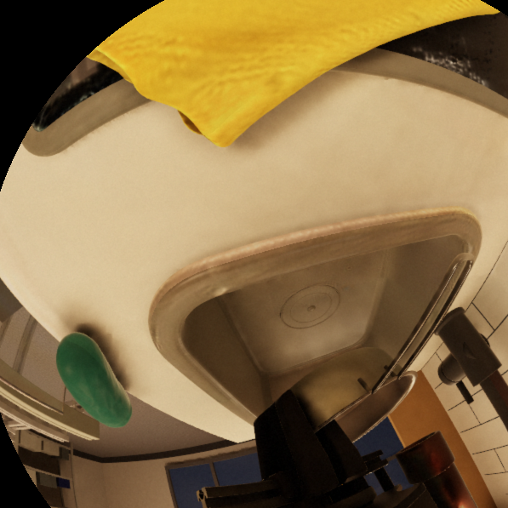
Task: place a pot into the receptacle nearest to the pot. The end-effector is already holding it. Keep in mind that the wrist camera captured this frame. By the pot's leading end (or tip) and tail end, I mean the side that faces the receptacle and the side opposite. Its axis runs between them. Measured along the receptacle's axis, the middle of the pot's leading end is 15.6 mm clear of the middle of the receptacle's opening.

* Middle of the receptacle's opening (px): (343, 373)
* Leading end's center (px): (329, 393)
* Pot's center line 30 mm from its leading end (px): (356, 429)
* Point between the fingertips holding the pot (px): (284, 399)
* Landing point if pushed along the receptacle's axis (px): (320, 373)
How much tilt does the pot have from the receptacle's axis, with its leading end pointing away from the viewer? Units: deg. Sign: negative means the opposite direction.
5.3
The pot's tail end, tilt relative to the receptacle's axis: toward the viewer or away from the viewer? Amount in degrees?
Toward, 5.3 deg
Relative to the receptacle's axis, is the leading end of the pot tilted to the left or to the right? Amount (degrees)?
Left, 11.3 deg
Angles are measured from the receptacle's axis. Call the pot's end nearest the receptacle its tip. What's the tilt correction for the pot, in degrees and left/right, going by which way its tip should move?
11.3° right
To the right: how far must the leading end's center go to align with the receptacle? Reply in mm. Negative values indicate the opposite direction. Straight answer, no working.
14.9
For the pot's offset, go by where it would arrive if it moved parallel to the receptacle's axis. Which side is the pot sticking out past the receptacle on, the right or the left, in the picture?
left
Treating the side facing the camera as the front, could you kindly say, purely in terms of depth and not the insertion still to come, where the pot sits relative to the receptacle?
In front of it
